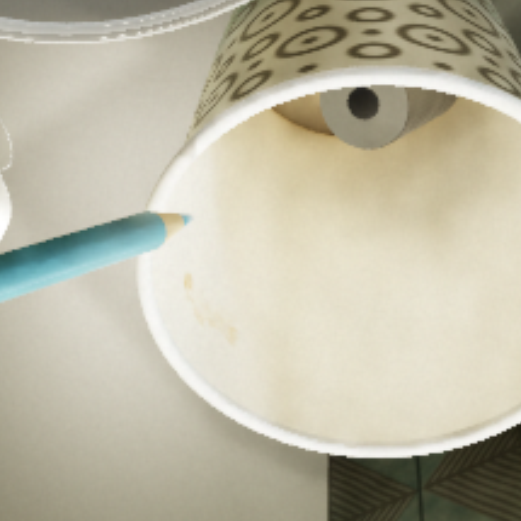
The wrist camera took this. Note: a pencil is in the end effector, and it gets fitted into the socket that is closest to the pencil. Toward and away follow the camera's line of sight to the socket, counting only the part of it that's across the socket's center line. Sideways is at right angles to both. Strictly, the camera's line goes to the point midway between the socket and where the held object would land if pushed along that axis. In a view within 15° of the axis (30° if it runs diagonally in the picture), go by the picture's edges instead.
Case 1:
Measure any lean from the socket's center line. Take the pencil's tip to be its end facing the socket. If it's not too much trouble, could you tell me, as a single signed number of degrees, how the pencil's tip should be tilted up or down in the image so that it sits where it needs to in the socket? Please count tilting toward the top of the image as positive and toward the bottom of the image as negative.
+5°
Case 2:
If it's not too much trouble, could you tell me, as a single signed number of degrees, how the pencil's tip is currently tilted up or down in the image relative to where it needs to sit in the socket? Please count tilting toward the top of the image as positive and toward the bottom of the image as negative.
-5°
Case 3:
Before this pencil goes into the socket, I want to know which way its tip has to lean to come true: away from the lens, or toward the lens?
Toward the lens
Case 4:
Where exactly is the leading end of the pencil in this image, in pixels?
[191, 217]
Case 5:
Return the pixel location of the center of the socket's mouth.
[363, 103]
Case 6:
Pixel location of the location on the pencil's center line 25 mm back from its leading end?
[115, 241]
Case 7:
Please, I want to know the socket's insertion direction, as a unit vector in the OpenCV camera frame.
[0.60, -0.23, 0.77]
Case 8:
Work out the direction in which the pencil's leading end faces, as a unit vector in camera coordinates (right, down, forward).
[0.59, -0.12, 0.80]
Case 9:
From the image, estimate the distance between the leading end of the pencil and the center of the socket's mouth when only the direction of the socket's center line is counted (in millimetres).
78
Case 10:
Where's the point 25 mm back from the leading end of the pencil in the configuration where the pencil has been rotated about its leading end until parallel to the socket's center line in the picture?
[114, 257]
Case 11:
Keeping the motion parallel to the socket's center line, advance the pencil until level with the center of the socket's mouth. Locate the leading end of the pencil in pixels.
[371, 124]
